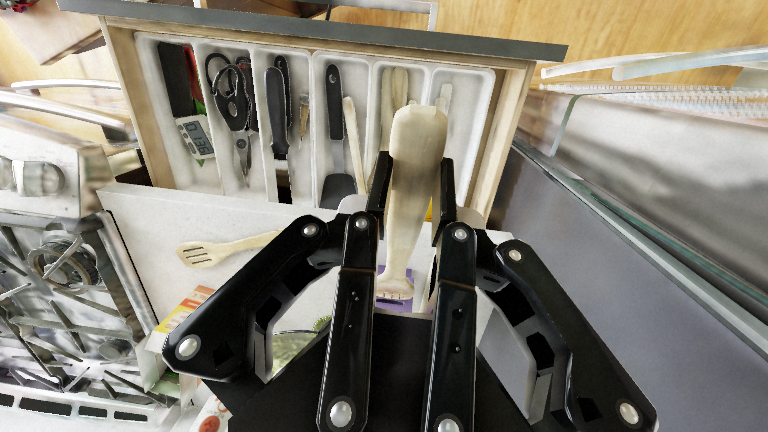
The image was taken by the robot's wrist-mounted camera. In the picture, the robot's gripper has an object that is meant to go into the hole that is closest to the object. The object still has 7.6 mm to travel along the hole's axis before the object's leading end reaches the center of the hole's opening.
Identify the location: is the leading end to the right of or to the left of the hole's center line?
Right

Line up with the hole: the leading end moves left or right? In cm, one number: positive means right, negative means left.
-0.62

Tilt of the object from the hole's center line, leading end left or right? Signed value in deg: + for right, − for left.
1

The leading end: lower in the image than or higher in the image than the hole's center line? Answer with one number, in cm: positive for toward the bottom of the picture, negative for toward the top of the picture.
-0.15
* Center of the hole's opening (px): (387, 300)
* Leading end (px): (391, 297)
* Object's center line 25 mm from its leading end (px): (392, 293)
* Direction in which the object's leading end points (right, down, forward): [-0.02, 0.49, 0.87]
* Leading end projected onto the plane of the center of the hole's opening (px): (391, 299)
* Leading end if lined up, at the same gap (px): (387, 298)
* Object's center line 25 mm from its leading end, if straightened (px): (392, 292)
